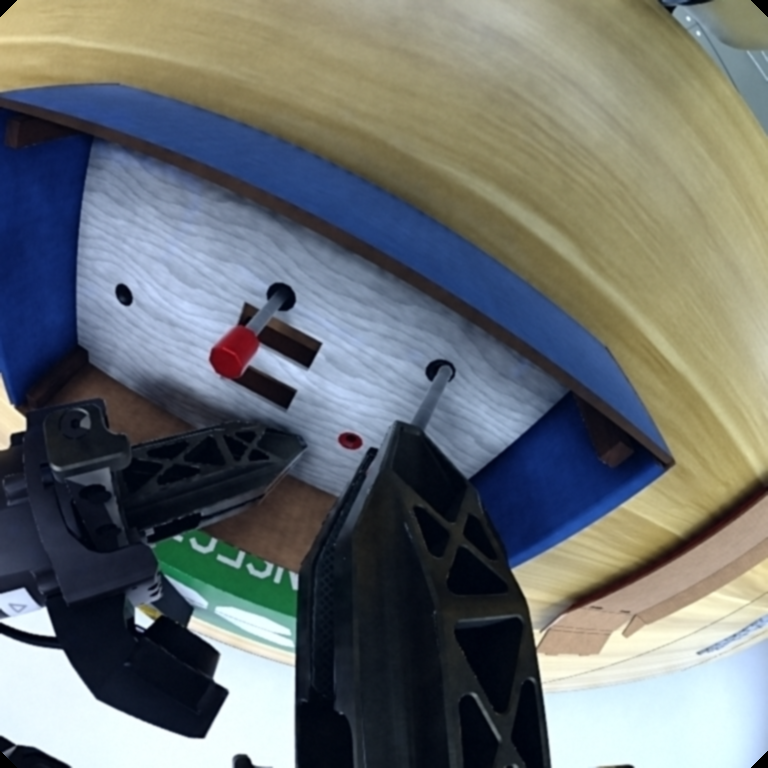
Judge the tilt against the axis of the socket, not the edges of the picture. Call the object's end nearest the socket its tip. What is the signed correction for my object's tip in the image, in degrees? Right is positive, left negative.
-14°
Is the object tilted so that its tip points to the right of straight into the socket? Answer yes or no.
yes
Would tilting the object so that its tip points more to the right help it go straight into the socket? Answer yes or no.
no
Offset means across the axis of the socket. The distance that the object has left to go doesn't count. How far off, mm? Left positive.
-2 mm
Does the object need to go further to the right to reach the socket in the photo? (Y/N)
N
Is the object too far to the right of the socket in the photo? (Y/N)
Y
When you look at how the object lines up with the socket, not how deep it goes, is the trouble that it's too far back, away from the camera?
No
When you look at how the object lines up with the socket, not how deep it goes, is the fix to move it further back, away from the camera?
Yes
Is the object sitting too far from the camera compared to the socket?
No
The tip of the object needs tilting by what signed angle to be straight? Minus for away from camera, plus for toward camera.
+7°
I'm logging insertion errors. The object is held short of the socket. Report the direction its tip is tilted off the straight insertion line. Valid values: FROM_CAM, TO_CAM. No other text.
FROM_CAM
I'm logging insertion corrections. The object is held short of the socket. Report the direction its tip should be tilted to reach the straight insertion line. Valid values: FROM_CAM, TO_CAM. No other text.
TO_CAM
